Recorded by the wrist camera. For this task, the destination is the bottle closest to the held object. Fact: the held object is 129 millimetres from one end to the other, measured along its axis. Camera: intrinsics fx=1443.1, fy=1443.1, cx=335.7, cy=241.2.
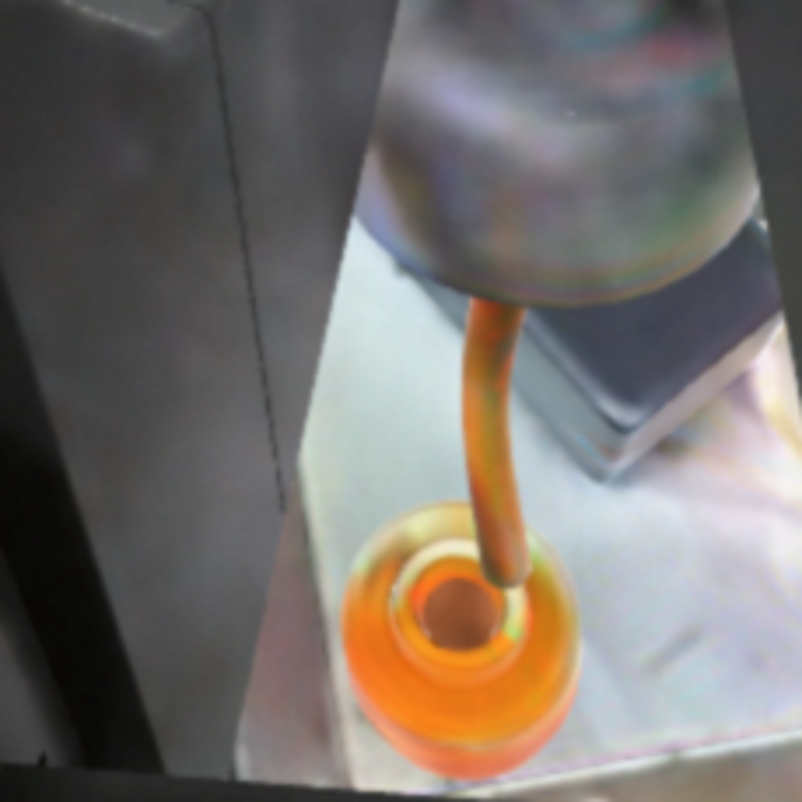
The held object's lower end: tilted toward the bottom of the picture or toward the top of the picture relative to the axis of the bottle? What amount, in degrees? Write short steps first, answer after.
Lower end at [505, 569]
50 mm back along its center line: [516, 368]
If it were straight, that would be at [515, 486]
The difference has a component of 123.3 px toward the top of the picture
At about 9.2 px/mm, that's 123.3 / 9.2 = 13.4 mm
Its top leans asin(13.4 / 50) = 16° that way, so its lower end points toward the bottom of the picture
Final answer: down, 16°

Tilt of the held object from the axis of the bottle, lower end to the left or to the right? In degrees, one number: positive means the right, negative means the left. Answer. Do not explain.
-1
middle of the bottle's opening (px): [459, 601]
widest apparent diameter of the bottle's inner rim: 96 px
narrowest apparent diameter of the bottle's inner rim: 91 px
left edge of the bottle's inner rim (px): [412, 602]
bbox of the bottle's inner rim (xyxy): [413, 555, 505, 649]
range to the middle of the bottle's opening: 23.5 cm
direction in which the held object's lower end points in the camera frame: [0.07, 0.61, 0.79]

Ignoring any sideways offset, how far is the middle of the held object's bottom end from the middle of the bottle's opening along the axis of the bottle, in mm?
Unclear when looking along the axis: roughly 15 to 39 mm. A side view would help.
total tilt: 16°
